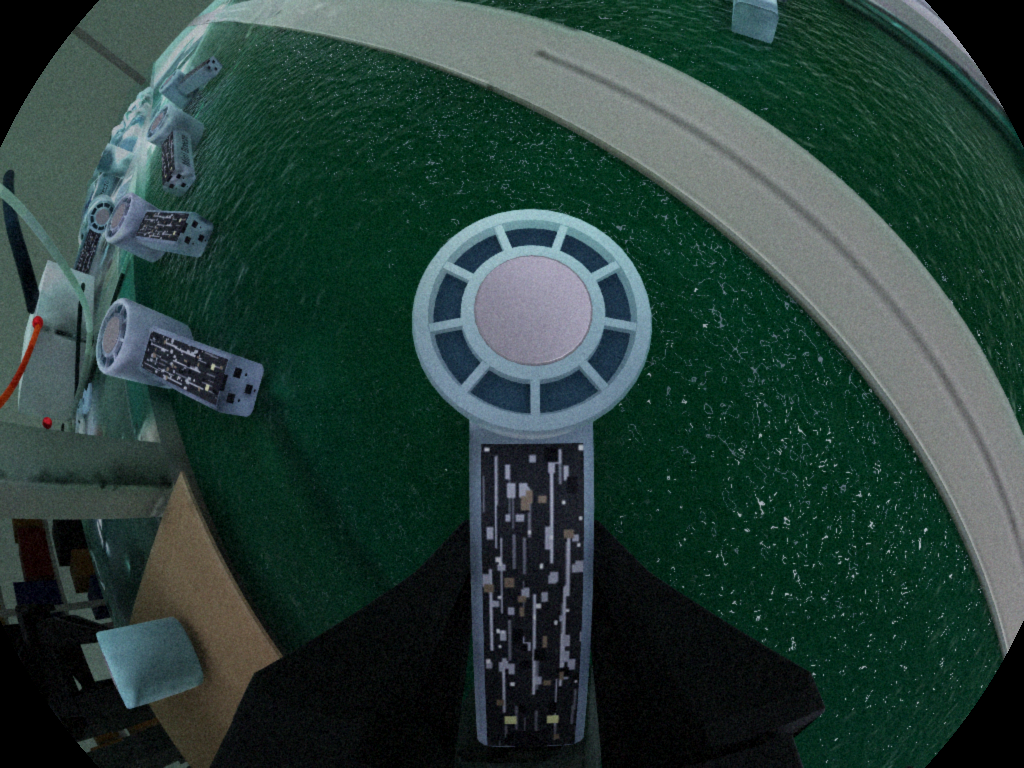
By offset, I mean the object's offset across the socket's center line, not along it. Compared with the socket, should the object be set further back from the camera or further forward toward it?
Further back
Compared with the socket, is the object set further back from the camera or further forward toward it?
Further forward
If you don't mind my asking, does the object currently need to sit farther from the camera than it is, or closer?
farther
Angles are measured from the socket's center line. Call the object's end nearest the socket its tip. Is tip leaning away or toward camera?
away
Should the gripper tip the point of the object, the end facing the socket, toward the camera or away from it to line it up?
Toward the camera
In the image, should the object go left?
Yes
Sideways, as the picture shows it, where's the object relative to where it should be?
Too far right
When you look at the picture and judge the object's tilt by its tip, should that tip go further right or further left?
The tip should go further right.
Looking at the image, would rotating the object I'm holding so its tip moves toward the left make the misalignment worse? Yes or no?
Yes
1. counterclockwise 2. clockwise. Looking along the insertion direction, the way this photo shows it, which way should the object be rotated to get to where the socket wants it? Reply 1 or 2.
2
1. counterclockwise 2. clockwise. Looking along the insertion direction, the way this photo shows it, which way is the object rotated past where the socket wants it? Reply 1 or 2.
1
